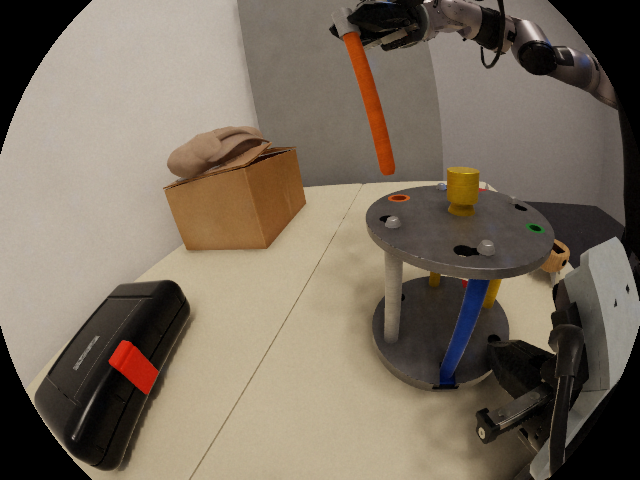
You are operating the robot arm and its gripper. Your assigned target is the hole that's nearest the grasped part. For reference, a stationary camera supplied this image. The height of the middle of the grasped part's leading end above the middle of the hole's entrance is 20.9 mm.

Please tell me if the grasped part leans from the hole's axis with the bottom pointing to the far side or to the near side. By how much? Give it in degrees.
2 degrees to the near side
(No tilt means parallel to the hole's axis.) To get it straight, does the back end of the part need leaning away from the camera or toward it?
Toward the camera
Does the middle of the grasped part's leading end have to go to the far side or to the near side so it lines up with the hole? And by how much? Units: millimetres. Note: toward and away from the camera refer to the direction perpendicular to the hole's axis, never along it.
Can't tell exactly from this view: probably between 0.0 mm and 12.0 mm to the far side. I'd look again from closer, or from another side.
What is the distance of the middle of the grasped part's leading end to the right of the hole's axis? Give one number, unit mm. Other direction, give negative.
-6.7
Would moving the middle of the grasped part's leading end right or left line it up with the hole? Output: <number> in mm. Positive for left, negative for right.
-6.7
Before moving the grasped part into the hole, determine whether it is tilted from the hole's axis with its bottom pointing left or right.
right
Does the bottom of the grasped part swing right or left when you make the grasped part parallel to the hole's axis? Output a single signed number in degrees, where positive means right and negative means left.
-6
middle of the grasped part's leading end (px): (388, 174)
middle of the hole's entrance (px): (398, 197)
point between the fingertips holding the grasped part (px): (340, 25)
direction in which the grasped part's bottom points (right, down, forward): [0.26, 0.89, 0.38]
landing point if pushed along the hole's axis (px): (390, 200)
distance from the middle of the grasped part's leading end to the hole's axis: 8.5 mm
